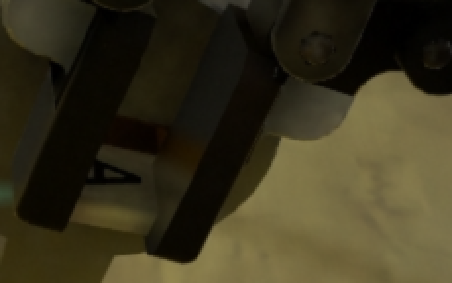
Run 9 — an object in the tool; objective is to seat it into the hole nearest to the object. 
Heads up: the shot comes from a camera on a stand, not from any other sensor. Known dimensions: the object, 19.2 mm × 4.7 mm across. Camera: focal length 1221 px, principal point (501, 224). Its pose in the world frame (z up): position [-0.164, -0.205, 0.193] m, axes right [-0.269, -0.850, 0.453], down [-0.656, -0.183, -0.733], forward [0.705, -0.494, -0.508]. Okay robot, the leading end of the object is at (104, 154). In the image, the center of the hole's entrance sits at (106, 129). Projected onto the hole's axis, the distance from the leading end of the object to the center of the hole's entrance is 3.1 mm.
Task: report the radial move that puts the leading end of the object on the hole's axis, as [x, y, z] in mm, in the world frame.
[0.0, 0.3, 3.1]
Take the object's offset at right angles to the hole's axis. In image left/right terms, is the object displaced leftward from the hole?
Yes
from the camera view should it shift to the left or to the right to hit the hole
to the right
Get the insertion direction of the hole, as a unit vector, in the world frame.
[1.00, 0.00, 0.00]
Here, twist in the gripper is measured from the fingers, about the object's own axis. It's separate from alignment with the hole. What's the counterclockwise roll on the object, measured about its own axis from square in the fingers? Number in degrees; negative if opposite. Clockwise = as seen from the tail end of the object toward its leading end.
6
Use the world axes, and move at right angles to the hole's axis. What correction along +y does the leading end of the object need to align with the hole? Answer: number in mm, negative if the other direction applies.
0
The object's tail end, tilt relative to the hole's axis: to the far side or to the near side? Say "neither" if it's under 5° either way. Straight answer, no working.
Near side
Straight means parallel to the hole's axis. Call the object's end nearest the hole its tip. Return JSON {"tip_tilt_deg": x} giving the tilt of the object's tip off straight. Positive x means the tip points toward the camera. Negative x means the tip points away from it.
{"tip_tilt_deg": -6}
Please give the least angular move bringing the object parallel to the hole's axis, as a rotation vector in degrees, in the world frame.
[0, -6, 2]
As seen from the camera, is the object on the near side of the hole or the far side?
far
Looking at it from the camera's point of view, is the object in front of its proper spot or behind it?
behind
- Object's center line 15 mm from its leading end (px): (108, 202)
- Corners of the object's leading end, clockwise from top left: (50, 130), (163, 154), (155, 176), (43, 153)
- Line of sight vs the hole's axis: 37°
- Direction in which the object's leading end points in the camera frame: [-0.29, -0.57, 0.77]
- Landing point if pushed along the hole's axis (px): (103, 143)
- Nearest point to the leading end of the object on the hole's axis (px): (107, 140)
